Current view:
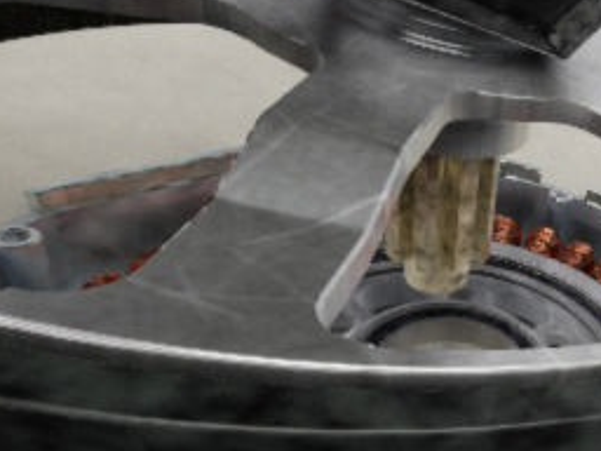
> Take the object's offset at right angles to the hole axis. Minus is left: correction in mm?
2.5 mm

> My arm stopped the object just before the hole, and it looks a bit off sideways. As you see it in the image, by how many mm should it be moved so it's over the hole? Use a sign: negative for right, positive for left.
-2.5 mm

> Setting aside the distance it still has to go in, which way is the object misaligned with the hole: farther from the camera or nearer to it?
Farther

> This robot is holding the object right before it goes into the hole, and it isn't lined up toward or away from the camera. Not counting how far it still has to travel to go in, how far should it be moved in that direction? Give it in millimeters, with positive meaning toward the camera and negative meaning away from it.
+3.9 mm
